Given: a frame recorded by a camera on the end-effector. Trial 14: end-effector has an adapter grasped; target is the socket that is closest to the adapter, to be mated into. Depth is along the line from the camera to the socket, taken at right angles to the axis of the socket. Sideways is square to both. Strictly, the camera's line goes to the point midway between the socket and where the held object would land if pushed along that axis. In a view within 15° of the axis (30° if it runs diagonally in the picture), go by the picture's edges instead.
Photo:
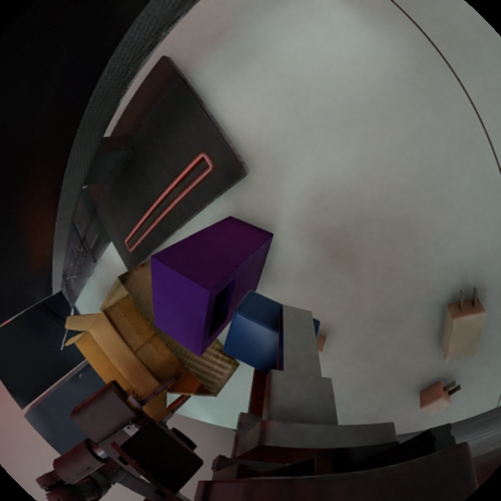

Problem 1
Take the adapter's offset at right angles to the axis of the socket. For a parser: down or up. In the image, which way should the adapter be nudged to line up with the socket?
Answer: up
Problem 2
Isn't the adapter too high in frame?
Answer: No
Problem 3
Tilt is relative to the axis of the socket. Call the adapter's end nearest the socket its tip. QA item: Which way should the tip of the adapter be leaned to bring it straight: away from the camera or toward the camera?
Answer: The tip should be leaned 3° away from the camera.
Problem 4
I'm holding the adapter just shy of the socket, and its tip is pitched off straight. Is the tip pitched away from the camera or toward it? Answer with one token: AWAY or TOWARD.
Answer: TOWARD
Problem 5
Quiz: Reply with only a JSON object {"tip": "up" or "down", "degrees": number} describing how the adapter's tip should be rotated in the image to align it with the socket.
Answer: {"tip": "up", "degrees": 2}
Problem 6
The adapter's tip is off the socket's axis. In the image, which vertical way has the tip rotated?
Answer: Down
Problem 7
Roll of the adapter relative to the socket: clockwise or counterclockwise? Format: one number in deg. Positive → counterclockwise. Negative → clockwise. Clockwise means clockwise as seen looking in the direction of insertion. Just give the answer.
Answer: -2
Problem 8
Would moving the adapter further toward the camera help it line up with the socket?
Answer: No
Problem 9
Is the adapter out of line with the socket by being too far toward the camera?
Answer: Yes
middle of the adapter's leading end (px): [233, 320]
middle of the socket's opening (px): [221, 309]
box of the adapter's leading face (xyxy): [220, 288, 247, 350]
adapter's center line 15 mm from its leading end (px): [257, 332]
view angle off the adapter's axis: 80°
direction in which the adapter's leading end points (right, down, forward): [-0.89, -0.39, 0.23]
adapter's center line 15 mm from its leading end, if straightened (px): [257, 333]
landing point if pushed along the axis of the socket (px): [216, 311]
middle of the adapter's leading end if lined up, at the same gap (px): [237, 318]
